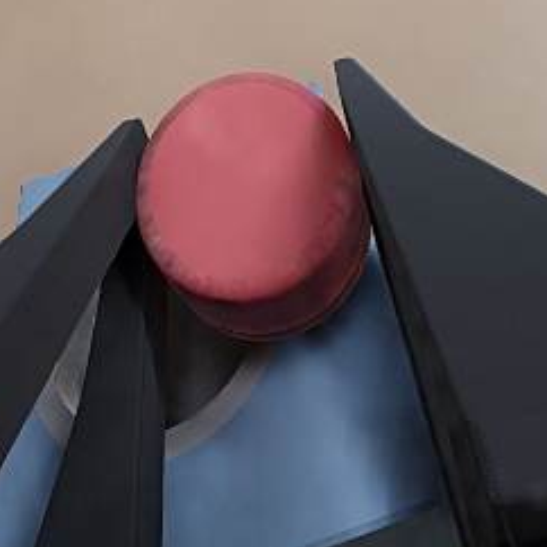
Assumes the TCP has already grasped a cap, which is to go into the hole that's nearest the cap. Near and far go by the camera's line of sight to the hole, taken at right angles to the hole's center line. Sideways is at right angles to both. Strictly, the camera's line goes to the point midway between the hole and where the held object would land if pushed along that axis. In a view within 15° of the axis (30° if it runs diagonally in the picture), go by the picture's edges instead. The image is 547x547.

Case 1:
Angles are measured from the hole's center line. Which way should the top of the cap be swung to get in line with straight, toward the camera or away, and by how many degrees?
Away from the camera, 15°

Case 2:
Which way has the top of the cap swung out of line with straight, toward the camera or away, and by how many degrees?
Toward the camera, 15°

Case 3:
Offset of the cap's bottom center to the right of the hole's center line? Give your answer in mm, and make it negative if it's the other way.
20.2

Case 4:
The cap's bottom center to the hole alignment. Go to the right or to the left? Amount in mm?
left, 20.2 mm
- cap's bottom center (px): x=266, y=218
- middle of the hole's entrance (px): x=156, y=305
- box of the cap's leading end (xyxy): [165, 116, 372, 341]
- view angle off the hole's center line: 36 deg
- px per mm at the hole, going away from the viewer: 5.9
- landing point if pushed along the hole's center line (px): x=275, y=239
